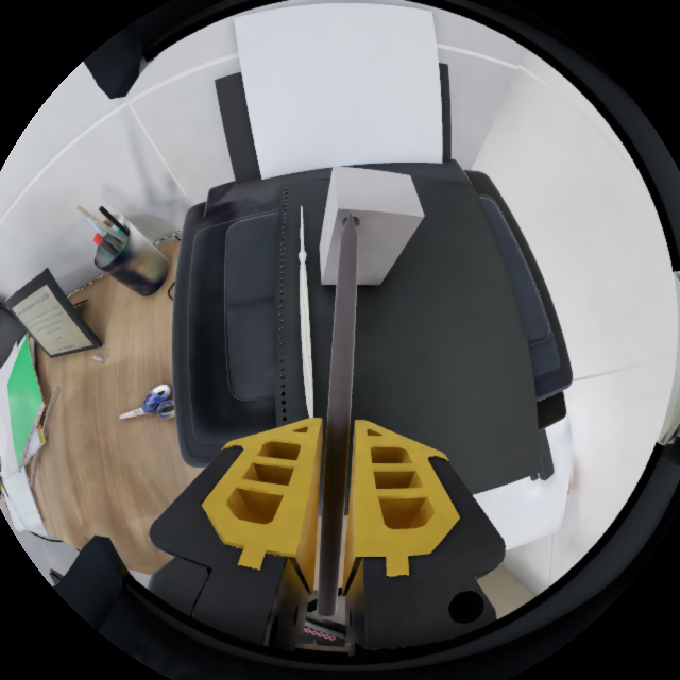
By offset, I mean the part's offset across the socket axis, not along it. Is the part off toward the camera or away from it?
toward
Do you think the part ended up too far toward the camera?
Yes
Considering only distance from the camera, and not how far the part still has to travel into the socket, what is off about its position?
It is too close to the camera
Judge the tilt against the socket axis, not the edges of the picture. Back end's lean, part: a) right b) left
b
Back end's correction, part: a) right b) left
a
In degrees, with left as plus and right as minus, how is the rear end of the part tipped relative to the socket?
+8°
